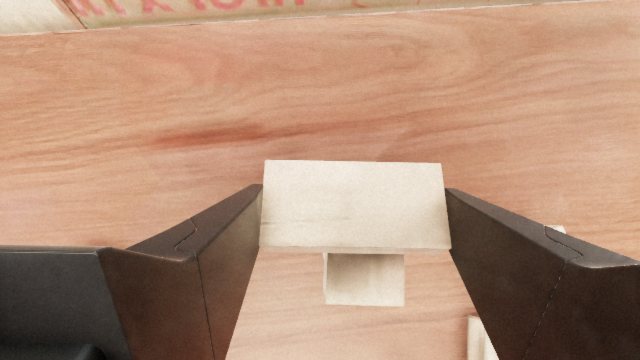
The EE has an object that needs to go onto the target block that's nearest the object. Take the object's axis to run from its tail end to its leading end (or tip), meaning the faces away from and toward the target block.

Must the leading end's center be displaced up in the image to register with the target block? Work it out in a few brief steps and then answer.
Leading end at x=350, y=213, target block at x=365, y=266
Gap along the axis ≈ 5.8 mm
Pushed straight on, it lands at x=348, y=213
Its miss has a component of 52.5 px up in the image
Scale that way ≈ 2.66 px/mm
Offset = 52.5 / 2.66 = 19.7 mm
Answer: no
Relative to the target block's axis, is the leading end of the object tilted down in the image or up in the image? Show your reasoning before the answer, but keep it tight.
Leading end at x=350, y=213
10 mm back along its center line: x=353, y=205
If it were straight, that would be at x=353, y=212
The difference has a component of 6.8 px up in the image
At about 2.98 px/mm, that's 6.8 / 2.98 = 2.3 mm
Its tail end leans asin(2.3 / 10) = 13° that way, so its leading end points down in the image
Answer: down
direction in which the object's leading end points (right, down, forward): [-0.02, 0.34, 0.94]
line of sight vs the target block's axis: 12°
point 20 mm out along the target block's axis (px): x=375, y=275
